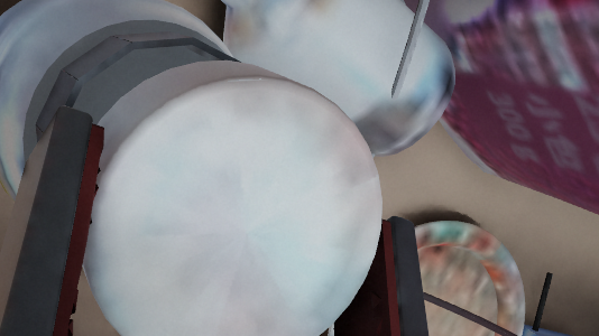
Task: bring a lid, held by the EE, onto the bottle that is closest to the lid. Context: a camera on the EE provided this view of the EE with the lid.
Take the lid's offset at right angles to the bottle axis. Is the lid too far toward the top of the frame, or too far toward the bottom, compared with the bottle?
Too far toward the bottom

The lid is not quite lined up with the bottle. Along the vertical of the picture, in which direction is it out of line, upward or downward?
Downward

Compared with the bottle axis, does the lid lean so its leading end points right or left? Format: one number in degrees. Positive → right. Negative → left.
3.2

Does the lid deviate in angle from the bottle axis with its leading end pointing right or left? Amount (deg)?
right, 3.2 degrees

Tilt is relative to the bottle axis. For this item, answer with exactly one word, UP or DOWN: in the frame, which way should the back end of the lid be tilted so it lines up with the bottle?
UP

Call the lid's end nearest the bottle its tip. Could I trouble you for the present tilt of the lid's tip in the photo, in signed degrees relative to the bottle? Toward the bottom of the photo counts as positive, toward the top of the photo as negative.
-2.0°

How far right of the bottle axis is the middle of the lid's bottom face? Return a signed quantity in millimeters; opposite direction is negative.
5

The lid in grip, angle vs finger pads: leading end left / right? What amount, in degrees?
left, 1.0 degrees
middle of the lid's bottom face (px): (211, 196)
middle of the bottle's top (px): (170, 155)
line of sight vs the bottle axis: 21.0 degrees
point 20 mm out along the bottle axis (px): (205, 180)
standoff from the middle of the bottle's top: 9 mm
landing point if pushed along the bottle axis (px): (196, 185)
